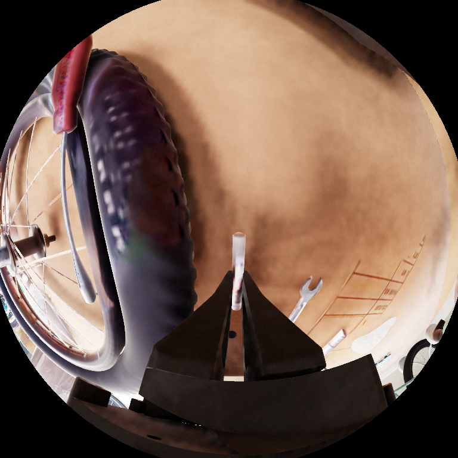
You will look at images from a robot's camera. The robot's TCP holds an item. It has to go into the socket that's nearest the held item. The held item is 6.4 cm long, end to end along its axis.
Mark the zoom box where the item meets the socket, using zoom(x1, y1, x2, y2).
zoom(190, 260, 290, 360)
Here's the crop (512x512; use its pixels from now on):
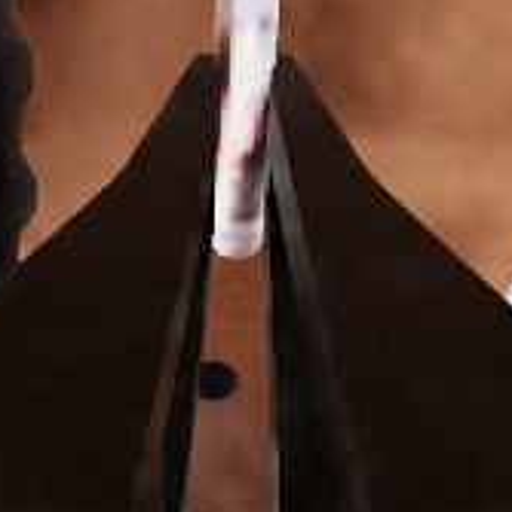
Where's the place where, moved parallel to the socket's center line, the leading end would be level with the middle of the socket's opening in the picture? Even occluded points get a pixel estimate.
x=228, y=341
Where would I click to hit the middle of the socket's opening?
x=212, y=380
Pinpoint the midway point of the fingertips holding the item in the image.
x=243, y=88
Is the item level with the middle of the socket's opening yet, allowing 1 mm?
No
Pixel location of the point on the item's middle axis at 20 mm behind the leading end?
x=240, y=155
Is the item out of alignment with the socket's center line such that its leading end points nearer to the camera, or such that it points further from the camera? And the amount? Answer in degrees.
Further, 5.8 degrees
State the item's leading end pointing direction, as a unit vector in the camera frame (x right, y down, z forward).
[0.00, 0.91, 0.42]
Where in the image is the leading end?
x=236, y=243
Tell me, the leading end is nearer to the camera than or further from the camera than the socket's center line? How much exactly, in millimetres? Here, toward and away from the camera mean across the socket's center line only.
Further, 8.8 mm
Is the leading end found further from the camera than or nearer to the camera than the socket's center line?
Further
